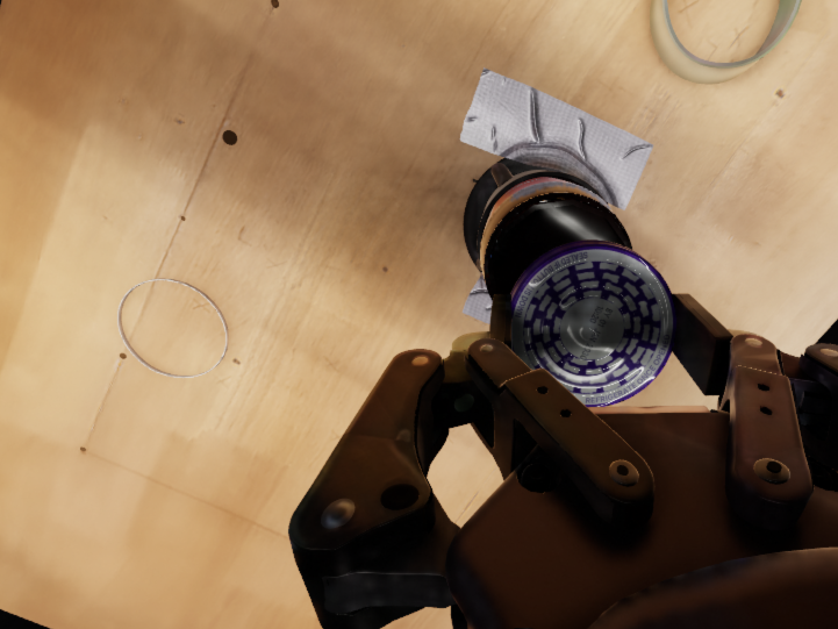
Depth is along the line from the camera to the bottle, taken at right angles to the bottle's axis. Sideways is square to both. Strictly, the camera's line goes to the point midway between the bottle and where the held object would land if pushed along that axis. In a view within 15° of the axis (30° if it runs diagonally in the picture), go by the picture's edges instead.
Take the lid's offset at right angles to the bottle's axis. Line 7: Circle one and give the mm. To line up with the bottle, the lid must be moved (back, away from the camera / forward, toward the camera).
Forward, toward the camera, 21 mm

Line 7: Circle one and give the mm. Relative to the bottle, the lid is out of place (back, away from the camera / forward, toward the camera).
Back, away from the camera, 21 mm

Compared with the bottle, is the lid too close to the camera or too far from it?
Too far

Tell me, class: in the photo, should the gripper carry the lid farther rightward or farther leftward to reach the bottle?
It should carry it farther leftward.

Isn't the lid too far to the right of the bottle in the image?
Yes

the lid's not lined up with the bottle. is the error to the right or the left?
to the right

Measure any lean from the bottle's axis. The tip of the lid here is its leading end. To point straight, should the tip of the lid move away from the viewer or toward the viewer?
toward

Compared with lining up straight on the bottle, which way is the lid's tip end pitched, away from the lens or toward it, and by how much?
Away from the lens, 4°

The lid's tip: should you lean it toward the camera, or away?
toward

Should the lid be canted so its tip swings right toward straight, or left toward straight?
Right

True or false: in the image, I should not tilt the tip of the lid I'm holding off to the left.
True
